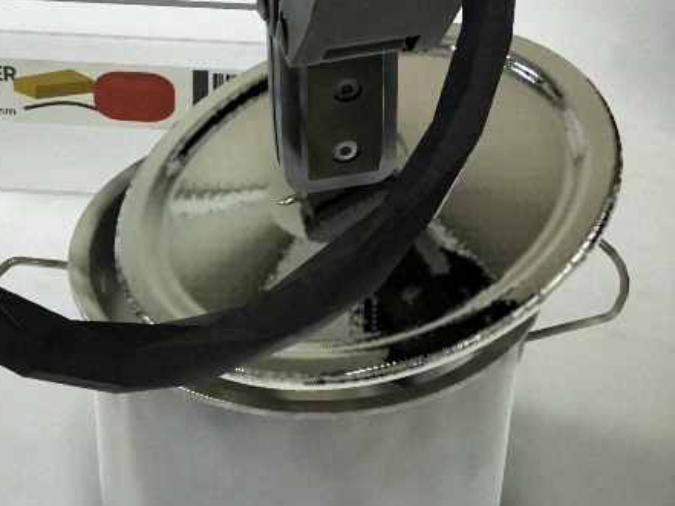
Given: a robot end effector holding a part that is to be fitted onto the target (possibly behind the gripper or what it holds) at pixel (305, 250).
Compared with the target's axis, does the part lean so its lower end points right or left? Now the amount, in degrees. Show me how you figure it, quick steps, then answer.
Lower end at x=360, y=192
10 mm back along its center line: x=347, y=154
If it were straight, that would be at x=362, y=150
The difference has a component of 14.3 px left
At about 5.21 px/mm, that's 14.3 / 5.21 = 2.7 mm
Its back end leans asin(2.7 / 10) = 16° that way, so its lower end points right
So: Right, 16 degrees
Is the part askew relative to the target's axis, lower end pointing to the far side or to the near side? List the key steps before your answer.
If it were straight, the part would be seen about 55° from end-on
It's seen about 49° from end-on
Its back end leans 55 - 49 = 6° to the near side, so its lower end points to the far side
So: Far side
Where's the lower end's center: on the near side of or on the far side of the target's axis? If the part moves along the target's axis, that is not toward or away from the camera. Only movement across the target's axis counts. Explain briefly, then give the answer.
Lower end at x=360, y=192, target at x=305, y=250
Gap along the axis ≈ 17.2 mm
Pushed straight on, it lands at x=356, y=261
Its miss has a component of 8.6 px to the near side
Scale that way ≈ 3.0 px/mm
Offset = 8.6 / 3.0 = 2.9 mm
So: Near side
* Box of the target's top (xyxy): [67, 119, 546, 413]
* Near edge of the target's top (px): x=295, y=414
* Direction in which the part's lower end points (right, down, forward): [0.30, 0.72, 0.63]
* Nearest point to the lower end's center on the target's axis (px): x=307, y=181
